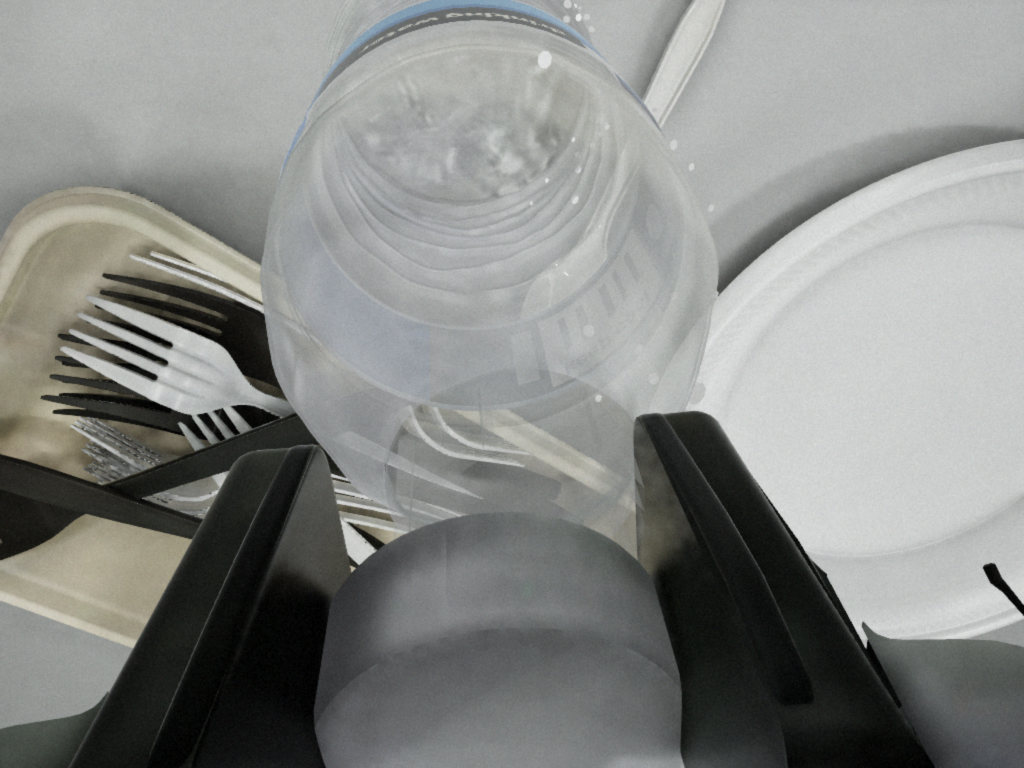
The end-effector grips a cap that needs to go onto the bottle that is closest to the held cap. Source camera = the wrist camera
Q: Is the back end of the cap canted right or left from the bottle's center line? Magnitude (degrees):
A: 0°
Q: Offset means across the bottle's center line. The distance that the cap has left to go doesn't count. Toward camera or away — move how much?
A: 7.3 mm toward the camera.
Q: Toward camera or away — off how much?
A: 7.3 mm away from the camera.
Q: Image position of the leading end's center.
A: (494, 632)
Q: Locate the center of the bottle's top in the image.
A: (523, 546)
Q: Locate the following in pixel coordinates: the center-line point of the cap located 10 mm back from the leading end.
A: (502, 735)
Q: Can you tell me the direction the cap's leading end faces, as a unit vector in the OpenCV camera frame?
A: [-0.08, -0.55, 0.83]
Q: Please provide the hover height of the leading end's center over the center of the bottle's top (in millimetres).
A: 2.6
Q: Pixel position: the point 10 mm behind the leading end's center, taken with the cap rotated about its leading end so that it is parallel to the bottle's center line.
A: (503, 735)
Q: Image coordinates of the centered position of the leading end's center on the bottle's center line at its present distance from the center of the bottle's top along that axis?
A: (526, 568)
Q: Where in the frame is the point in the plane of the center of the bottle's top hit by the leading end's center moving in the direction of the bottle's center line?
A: (492, 609)
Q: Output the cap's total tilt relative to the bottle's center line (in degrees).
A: 1
